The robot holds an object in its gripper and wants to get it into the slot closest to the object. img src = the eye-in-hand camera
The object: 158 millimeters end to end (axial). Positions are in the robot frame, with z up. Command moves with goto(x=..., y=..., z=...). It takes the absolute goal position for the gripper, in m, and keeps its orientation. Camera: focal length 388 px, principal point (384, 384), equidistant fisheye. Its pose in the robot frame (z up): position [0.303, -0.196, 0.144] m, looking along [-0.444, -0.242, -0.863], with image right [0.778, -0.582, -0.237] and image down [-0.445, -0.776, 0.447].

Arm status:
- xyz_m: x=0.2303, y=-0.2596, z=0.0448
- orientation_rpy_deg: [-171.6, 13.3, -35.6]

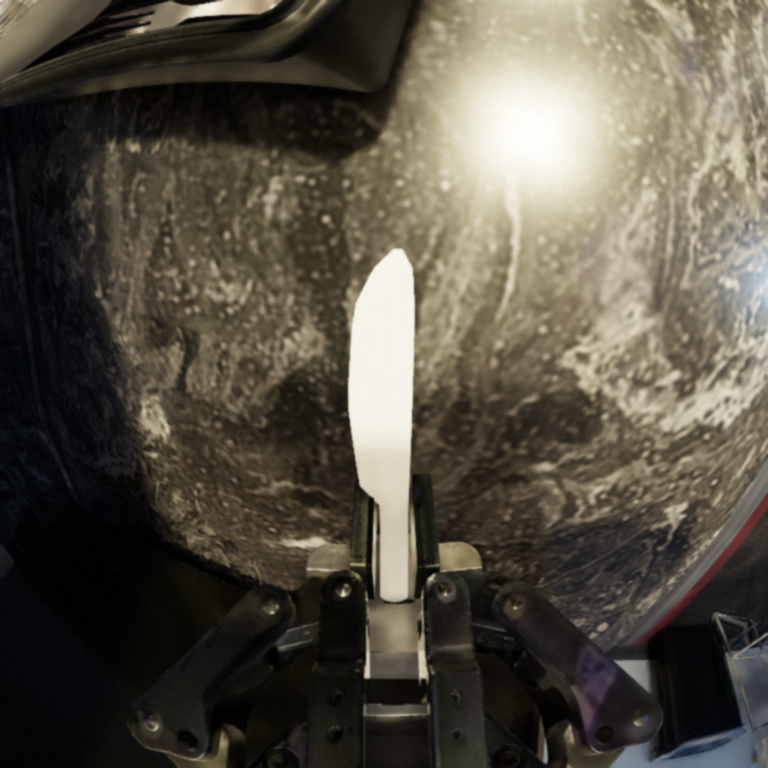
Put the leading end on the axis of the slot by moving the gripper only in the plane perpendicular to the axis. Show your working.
Now at x=0.2303, y=-0.2596, z=0.0448
Move by x=0.0018, y=-0.0011, z=-0.0003
x: 0.2303 + 0.0018 = 0.2321
y: -0.2596 - 0.0011 = -0.2607
z: 0.0448 - 0.0003 = 0.0445
Final answer: goto(x=0.2321, y=-0.2607, z=0.0445)
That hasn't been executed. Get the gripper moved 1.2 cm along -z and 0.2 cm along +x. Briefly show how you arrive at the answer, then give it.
Now at x=0.2303, y=-0.2596, z=0.0448
Move by x=0.0020, y=0.0000, z=-0.0120
x: 0.2303 + 0.0020 = 0.2323
y: -0.2596 + 0.0000 = -0.2596
z: 0.0448 - 0.0120 = 0.0328
Final answer: goto(x=0.2323, y=-0.2596, z=0.0328)
